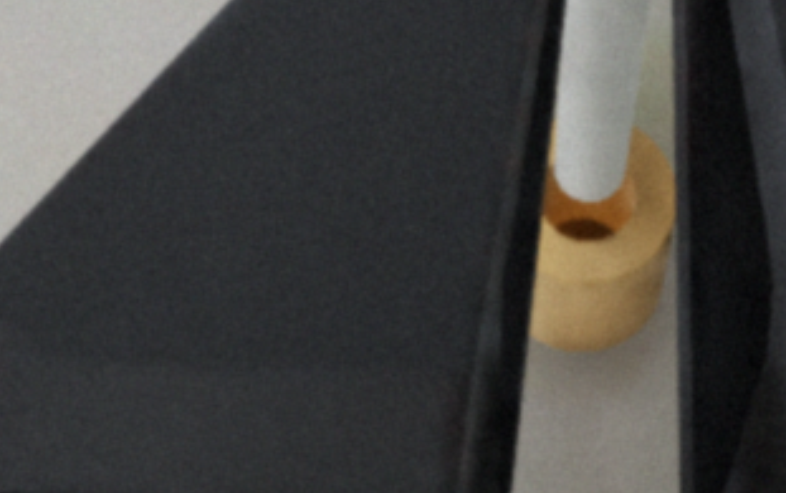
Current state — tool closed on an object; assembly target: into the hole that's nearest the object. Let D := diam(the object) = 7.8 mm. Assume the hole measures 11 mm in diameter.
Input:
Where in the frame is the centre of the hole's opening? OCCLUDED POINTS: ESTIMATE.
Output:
(587, 195)
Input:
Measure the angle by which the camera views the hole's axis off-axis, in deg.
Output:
21
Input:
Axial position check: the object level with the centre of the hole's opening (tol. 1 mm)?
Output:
No
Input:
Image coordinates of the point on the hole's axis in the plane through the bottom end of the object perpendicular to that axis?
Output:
(587, 186)
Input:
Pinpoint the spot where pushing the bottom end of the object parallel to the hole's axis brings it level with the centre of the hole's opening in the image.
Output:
(588, 180)
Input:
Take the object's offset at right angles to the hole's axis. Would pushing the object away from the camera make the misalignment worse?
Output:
Yes
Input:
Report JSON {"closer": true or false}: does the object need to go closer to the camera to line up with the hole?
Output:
{"closer": true}
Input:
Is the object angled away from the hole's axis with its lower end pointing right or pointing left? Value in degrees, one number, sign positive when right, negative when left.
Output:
-1
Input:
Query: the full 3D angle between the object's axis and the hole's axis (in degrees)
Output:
1
